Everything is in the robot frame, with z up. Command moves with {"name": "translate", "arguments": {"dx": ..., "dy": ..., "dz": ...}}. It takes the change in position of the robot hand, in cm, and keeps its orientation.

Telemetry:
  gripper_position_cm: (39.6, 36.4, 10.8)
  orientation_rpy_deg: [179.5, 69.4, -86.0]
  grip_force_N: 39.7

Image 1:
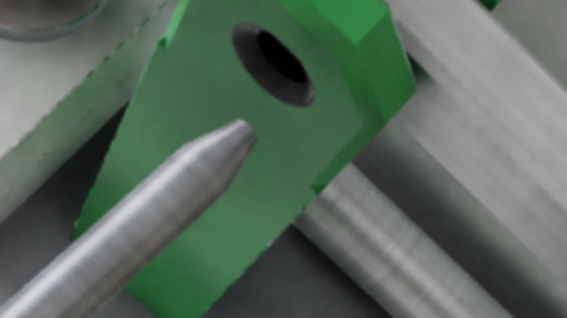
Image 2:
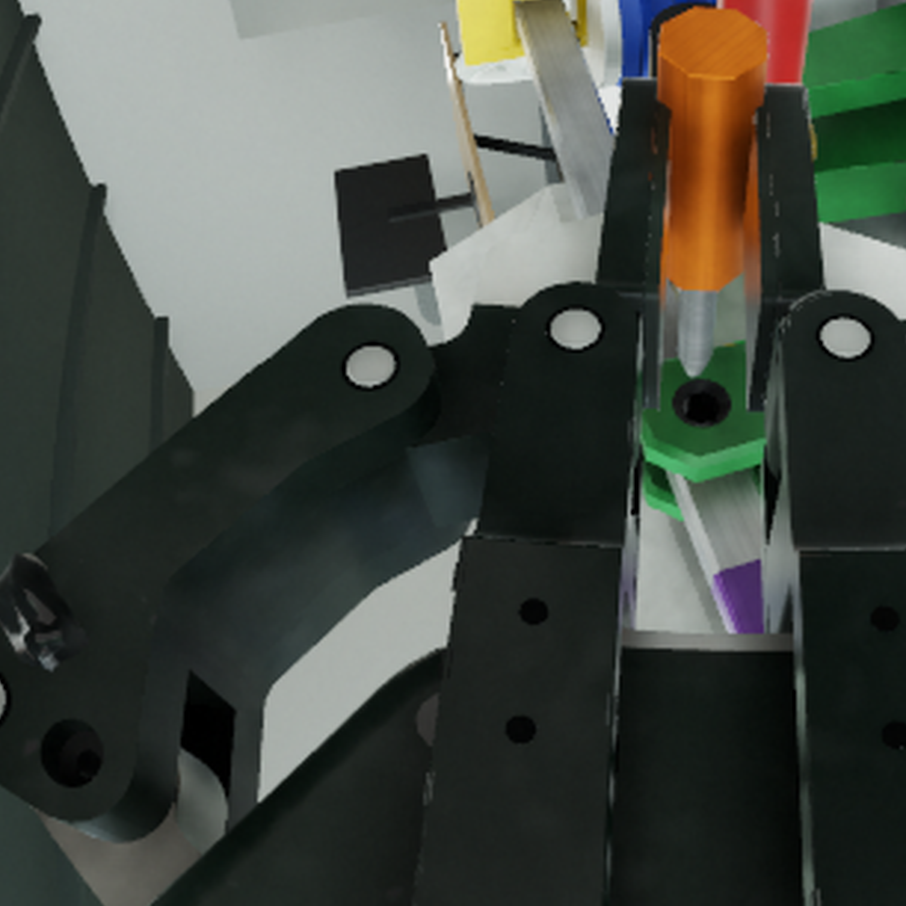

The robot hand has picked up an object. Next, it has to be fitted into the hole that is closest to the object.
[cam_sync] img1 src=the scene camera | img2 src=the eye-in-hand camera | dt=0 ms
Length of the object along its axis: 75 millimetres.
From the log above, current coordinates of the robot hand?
(39.6, 36.4, 10.8)
